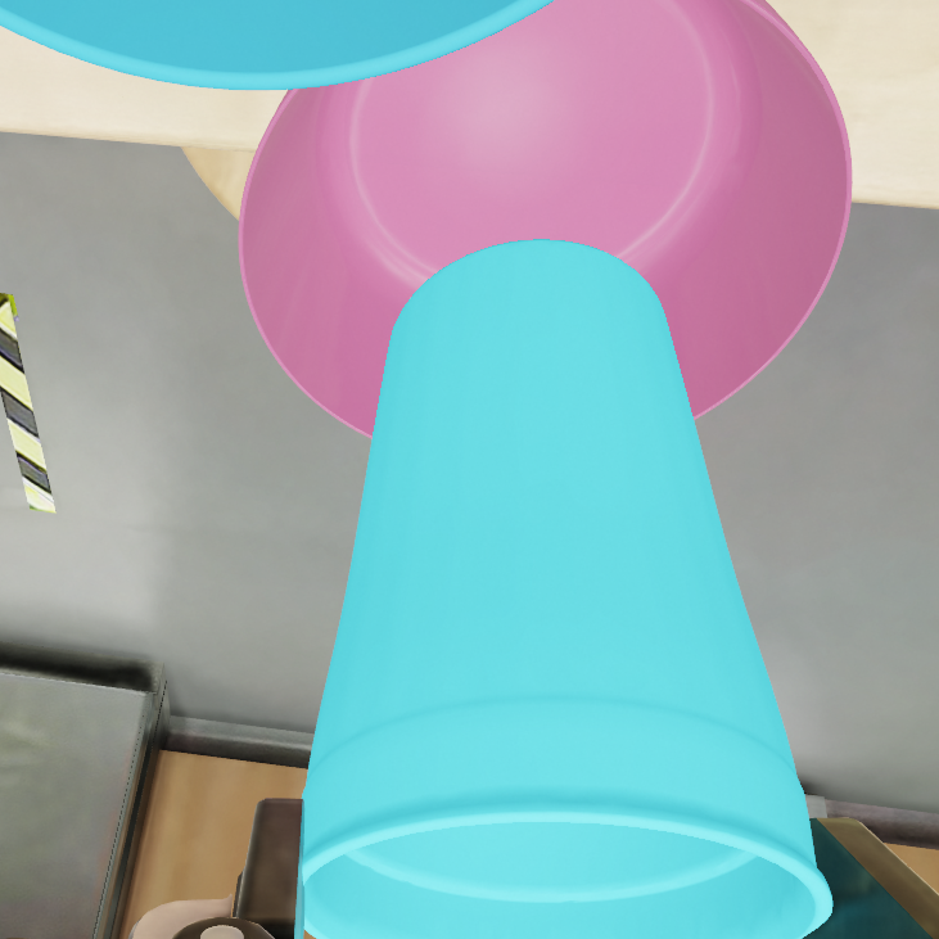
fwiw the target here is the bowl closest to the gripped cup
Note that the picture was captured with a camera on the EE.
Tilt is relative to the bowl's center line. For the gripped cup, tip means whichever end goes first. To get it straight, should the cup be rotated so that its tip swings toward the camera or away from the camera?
Away from the camera
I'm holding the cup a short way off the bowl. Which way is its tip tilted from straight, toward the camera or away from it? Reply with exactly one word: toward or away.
toward
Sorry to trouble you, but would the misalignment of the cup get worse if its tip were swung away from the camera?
No
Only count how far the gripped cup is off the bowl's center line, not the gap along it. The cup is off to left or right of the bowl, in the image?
Left
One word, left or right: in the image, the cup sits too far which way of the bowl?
left
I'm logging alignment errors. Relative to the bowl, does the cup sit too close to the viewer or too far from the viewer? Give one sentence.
It sits too far from the viewer.
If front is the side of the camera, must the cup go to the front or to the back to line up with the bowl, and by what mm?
To the front, 5.2 mm.
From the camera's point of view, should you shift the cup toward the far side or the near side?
The near side
